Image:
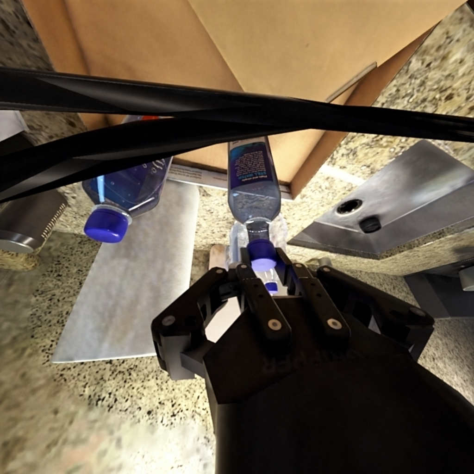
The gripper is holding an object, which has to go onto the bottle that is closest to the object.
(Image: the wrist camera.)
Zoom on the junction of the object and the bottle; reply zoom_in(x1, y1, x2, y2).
zoom_in(220, 200, 320, 300)
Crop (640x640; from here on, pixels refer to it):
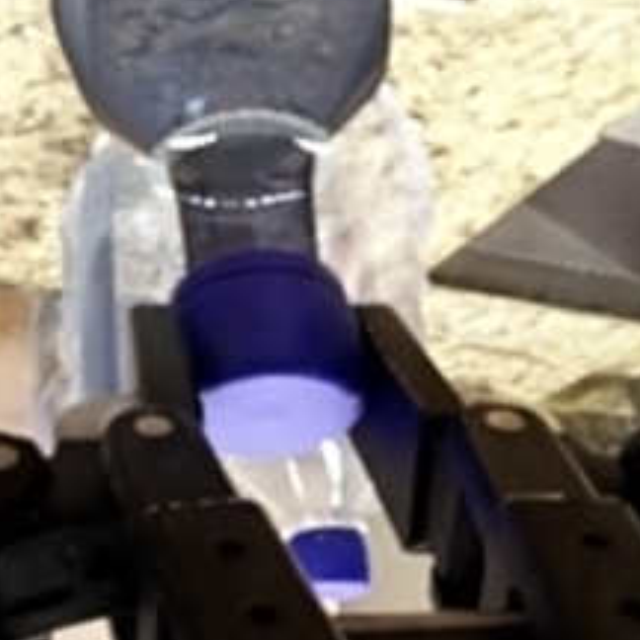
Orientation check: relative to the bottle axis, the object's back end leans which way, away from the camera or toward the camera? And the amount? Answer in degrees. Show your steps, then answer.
Leading end at [254, 300]
20 mm back along its center line: [268, 408]
If it were straight, that would be at [268, 416]
The difference has a component of 6.4 px toward the camera
At about 2.34 px/mm, that's 6.4 / 2.34 = 2.7 mm
Its back end leans asin(2.7 / 20) = 8° that way, so its leading end points away from the camera
Answer: 8° toward
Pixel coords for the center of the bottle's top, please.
[251, 263]
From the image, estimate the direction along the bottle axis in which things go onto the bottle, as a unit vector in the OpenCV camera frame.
[-0.03, -0.86, 0.51]
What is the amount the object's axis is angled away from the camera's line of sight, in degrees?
56
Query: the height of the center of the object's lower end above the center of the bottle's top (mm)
6.9
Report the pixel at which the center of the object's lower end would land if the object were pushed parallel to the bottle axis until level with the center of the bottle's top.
[250, 263]
